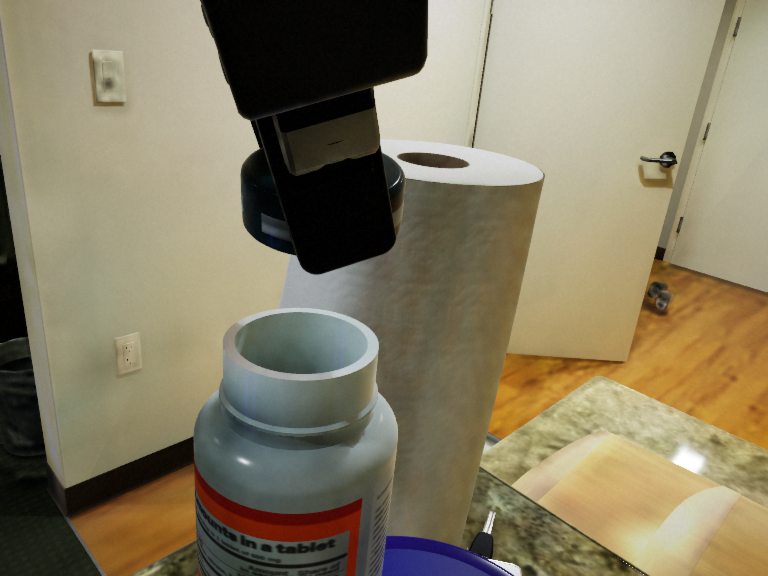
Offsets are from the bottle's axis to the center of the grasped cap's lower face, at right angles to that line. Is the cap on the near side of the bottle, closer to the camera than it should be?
No
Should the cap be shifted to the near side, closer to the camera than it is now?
Yes
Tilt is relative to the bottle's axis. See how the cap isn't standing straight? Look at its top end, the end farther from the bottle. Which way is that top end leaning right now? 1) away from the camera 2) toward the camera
2
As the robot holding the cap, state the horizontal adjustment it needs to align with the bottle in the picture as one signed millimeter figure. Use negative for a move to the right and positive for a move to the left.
+3.5 mm
